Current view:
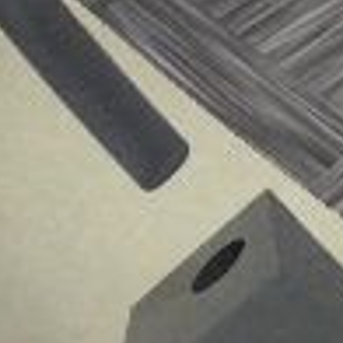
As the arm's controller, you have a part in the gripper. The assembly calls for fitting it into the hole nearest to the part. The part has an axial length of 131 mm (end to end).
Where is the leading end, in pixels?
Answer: (171, 173)
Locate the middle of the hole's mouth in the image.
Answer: (217, 265)
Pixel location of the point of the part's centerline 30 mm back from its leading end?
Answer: (51, 39)
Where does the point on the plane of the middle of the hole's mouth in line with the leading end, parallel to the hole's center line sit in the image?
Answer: (241, 247)
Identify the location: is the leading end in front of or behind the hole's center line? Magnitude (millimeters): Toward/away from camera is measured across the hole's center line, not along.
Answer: Can't tell exactly from this view: probably between 11.0 mm in front and 1.0 mm in front. A closer look or another angle would help.
